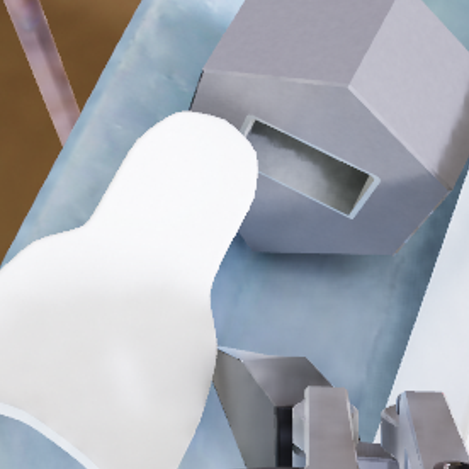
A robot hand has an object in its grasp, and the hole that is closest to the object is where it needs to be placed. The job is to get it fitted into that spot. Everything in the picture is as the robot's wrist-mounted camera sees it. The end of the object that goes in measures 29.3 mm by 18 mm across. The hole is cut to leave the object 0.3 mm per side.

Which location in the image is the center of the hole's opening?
[301, 167]

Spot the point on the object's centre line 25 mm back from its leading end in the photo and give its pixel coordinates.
[166, 222]

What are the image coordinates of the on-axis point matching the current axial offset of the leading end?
[296, 176]

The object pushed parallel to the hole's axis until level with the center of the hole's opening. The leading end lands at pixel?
[223, 125]

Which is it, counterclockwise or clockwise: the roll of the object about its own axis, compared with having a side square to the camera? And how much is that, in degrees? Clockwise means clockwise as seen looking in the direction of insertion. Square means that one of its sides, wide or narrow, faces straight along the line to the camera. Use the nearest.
4 degrees counterclockwise

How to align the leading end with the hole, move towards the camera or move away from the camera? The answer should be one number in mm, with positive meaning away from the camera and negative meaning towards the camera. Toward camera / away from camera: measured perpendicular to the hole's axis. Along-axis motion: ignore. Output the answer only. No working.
0.8

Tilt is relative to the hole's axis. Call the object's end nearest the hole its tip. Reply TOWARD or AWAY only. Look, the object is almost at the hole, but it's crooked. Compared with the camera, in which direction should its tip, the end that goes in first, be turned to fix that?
AWAY

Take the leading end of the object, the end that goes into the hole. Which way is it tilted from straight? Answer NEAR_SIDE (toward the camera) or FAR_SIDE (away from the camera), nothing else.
NEAR_SIDE
